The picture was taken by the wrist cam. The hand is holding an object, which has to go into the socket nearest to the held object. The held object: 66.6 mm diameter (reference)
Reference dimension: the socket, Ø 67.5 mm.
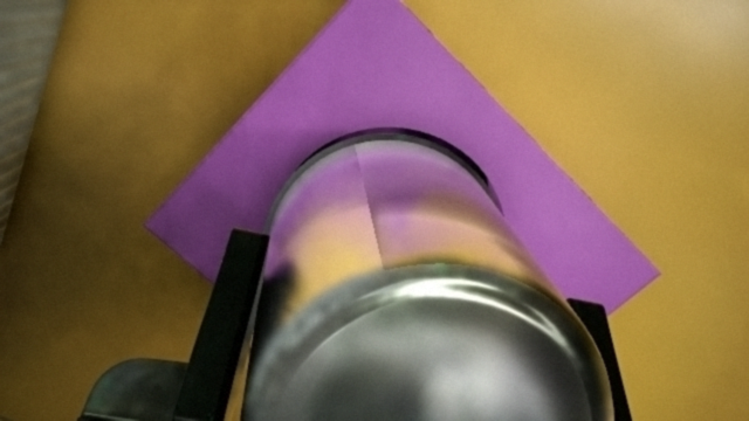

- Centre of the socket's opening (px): [388, 242]
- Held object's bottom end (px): [385, 255]
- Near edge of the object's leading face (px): [388, 133]
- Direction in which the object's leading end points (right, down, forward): [-0.05, -0.22, 0.97]
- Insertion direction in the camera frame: [0.03, -0.32, 0.95]
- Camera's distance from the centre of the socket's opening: 18.5 cm
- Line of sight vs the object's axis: 17°
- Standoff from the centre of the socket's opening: 11 mm
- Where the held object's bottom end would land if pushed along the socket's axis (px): [385, 241]

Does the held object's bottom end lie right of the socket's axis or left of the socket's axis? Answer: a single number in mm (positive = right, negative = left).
-1

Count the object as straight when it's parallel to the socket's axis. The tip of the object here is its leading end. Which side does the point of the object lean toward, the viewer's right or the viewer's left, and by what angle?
The viewer's left, 5°

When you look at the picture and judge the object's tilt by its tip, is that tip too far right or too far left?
The tip is too far left.

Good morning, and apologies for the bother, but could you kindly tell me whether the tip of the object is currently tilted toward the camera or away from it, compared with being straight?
Away

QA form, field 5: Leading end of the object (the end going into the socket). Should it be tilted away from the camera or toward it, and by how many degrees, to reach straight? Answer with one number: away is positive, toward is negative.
-7°

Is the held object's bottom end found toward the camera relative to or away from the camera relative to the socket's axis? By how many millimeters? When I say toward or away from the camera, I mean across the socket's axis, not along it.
0 mm
